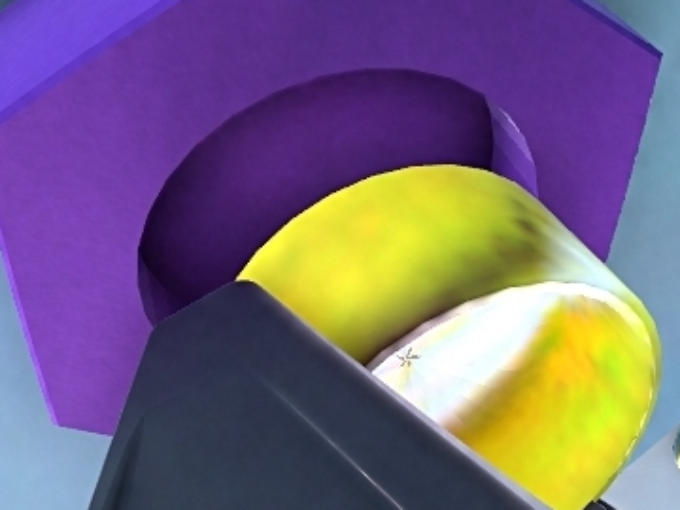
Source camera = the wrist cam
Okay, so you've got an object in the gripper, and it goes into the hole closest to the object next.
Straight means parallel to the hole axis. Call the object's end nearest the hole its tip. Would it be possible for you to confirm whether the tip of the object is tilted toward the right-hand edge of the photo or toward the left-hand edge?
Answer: It is tilted toward the left-hand edge.
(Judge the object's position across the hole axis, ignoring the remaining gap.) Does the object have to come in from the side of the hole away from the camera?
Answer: Yes
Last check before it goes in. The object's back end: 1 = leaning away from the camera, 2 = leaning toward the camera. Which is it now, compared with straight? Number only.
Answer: 2
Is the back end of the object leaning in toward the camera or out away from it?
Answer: toward
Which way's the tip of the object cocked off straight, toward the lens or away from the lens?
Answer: Away
